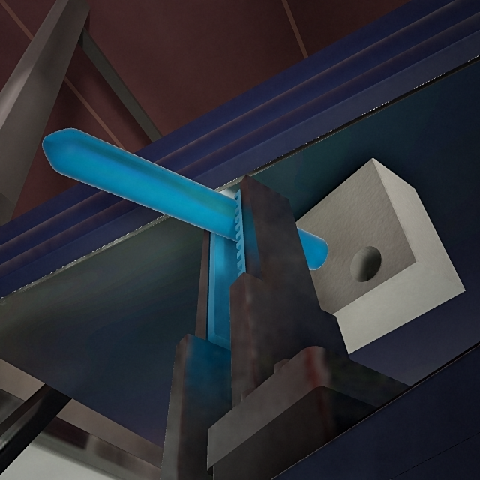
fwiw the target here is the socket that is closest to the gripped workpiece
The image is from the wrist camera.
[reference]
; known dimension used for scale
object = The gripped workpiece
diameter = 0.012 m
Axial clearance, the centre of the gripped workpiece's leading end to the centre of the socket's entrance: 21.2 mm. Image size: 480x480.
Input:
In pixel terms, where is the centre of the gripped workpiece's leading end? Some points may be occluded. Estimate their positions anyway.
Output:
(316, 254)
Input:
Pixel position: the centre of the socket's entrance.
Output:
(365, 263)
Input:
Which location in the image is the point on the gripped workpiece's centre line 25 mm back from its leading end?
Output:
(263, 232)
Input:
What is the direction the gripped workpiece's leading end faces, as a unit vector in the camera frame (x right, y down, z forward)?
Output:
[0.79, 0.31, 0.53]
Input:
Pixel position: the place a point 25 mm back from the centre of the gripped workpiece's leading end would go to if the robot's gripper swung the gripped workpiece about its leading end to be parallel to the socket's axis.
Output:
(263, 227)
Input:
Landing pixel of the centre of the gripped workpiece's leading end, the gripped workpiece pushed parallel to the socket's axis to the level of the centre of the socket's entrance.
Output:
(354, 274)
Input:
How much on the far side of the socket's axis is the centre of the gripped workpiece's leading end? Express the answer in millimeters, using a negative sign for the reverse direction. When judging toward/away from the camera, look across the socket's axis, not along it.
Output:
+2.2
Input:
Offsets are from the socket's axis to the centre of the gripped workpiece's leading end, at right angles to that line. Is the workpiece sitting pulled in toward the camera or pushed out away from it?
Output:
Pushed out away from the camera, 2.2 mm.
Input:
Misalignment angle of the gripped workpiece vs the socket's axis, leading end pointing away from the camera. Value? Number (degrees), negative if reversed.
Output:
+3
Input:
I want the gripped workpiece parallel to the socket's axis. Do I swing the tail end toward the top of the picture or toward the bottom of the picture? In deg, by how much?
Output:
4 deg up
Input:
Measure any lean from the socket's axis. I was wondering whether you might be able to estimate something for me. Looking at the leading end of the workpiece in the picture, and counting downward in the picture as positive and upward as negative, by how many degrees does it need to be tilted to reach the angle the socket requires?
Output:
+4°
